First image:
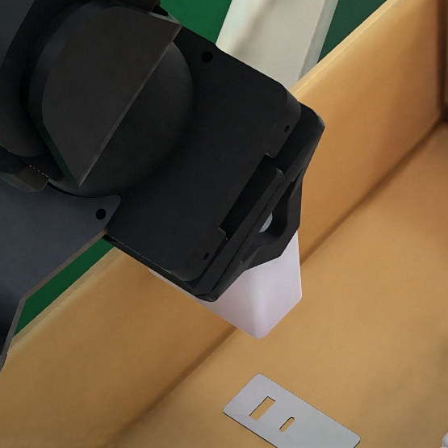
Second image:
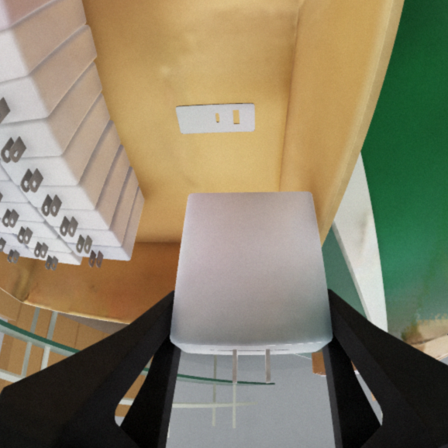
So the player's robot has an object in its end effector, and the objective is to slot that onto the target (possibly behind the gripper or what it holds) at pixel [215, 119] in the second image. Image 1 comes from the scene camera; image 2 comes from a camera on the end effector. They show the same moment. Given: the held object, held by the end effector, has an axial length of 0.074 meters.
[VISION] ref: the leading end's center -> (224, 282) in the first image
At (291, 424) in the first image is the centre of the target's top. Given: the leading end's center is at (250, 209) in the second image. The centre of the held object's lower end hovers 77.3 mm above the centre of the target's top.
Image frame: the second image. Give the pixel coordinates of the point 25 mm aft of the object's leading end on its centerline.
(250, 259)
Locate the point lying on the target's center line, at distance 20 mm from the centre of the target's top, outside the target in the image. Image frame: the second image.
(213, 138)
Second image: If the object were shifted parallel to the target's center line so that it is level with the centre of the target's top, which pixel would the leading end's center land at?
(248, 110)
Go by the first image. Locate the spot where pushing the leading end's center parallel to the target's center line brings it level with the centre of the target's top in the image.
(238, 406)
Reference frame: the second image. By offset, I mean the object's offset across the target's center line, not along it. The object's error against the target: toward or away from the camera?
Toward
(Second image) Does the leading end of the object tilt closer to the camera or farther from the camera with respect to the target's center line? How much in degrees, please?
0°
